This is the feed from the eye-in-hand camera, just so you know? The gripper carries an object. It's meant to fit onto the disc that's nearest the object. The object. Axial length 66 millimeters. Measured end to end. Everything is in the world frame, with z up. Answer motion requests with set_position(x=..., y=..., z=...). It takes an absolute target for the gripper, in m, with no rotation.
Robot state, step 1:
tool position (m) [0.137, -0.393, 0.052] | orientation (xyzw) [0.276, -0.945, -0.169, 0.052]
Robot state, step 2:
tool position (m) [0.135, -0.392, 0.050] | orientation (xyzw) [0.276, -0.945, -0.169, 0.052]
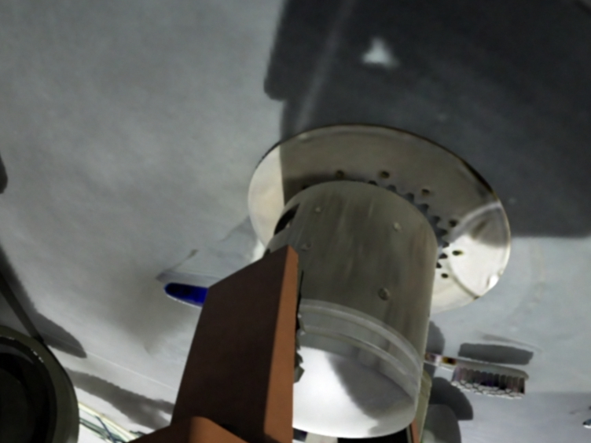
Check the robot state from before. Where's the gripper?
[0.135, -0.392, 0.050]
